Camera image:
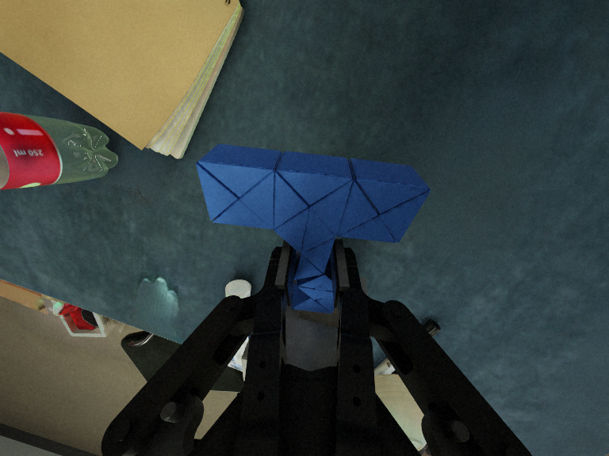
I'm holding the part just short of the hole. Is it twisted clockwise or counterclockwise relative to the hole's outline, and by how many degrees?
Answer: Counterclockwise, 8 degrees.
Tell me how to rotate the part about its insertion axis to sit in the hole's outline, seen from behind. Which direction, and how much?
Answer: Clockwise, 8 degrees
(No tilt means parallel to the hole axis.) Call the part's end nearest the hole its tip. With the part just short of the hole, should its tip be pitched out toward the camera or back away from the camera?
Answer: Out toward the camera
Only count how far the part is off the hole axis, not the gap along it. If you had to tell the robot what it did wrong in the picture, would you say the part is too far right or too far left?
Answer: I'd say it's too far left.
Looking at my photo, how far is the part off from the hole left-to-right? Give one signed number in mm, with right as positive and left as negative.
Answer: -12 mm
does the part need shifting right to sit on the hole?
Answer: yes
